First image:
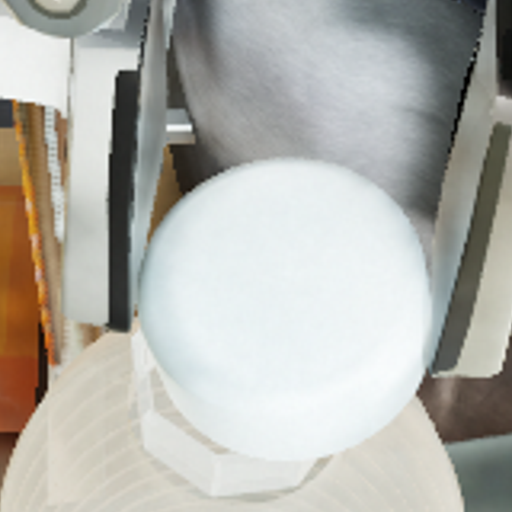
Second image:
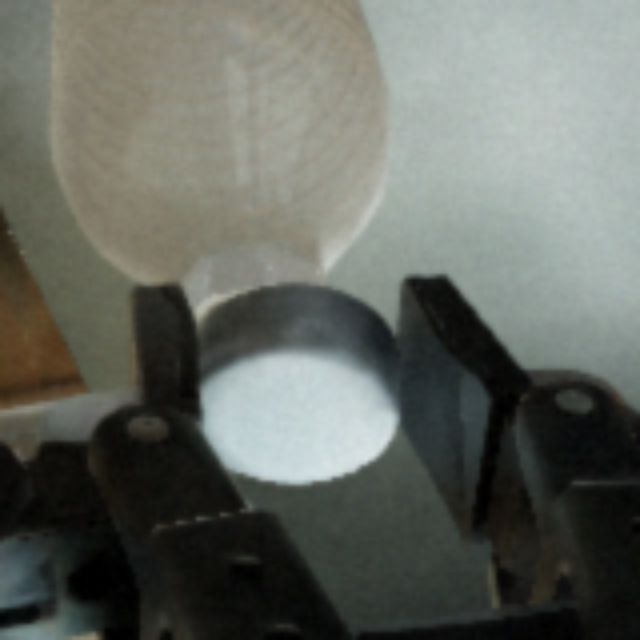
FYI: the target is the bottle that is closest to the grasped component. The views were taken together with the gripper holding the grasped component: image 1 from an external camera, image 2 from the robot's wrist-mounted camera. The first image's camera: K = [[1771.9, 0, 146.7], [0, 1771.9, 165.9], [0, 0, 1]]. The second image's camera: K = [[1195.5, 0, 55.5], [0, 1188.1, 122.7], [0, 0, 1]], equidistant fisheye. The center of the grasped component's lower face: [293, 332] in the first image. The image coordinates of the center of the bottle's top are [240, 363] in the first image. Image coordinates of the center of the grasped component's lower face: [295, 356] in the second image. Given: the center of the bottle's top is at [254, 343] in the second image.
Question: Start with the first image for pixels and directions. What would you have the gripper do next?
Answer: Swing the grasped component's back end 11 degrees right, pivoting on its leading end. Move the grasped component 5 mm left and 2 mm towards the camera. Then guide it straight on.
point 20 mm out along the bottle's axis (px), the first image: [247, 279]
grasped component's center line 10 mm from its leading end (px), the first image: [280, 288]
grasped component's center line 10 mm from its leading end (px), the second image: [291, 407]
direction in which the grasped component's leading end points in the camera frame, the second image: [0.20, -0.57, 0.79]
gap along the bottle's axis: 5 mm
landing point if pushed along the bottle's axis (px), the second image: [291, 332]
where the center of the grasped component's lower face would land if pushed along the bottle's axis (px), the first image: [290, 352]
